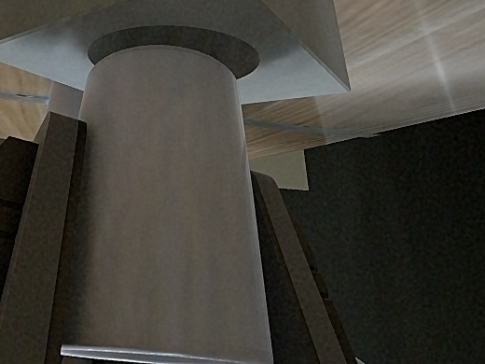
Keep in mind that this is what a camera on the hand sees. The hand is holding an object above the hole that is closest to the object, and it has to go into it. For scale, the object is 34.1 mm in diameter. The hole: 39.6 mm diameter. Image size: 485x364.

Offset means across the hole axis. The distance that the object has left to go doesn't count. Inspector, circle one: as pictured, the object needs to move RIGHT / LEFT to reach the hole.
Right
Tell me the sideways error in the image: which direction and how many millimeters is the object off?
Left, 2.2 mm
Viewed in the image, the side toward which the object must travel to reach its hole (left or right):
Right
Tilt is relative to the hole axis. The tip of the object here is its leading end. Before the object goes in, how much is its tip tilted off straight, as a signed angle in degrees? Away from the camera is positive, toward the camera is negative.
+16°
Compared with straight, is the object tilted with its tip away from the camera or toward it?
It's tilted with its tip away from the camera.
